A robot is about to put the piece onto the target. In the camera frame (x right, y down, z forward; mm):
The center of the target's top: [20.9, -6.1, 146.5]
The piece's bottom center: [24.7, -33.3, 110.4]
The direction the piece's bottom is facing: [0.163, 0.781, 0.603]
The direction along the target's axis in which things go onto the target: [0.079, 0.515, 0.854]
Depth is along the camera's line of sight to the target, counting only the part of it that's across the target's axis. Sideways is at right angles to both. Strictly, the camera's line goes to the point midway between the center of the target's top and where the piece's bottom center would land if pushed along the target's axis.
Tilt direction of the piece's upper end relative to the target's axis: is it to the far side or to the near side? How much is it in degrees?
Far side, 20°

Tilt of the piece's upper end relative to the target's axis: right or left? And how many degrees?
Left, 9°

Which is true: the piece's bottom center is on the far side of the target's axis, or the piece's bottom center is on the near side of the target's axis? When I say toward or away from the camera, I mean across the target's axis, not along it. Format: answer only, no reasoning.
Far side

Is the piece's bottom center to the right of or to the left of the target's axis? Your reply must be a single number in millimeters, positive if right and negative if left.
6
